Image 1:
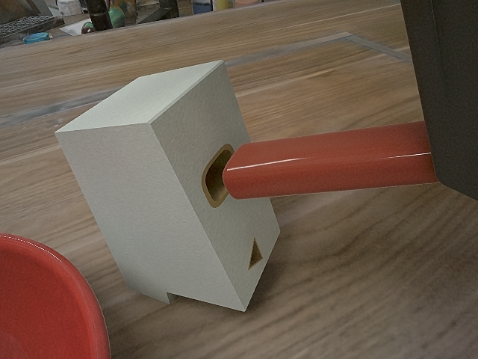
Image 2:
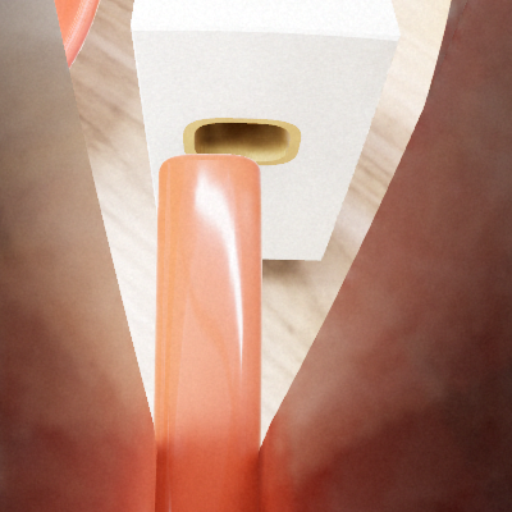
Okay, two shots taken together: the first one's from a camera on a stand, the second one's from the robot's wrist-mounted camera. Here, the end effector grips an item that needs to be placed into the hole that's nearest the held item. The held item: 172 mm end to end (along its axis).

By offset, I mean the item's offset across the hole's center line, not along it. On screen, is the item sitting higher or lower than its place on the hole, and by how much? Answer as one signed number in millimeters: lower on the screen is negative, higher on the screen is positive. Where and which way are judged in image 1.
+1.1 mm
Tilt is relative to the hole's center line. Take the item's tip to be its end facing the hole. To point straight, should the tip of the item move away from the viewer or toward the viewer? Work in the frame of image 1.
toward
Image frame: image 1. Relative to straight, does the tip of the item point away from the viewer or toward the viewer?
away
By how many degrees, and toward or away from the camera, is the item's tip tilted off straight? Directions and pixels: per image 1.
2.2 degrees, away from the camera.
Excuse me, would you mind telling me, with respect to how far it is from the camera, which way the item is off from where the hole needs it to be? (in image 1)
Too near the camera
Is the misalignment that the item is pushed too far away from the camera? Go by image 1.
No
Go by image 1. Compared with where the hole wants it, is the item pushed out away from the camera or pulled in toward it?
Pulled in
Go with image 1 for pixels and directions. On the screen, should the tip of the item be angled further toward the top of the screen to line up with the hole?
Yes
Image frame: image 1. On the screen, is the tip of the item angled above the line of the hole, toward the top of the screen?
No
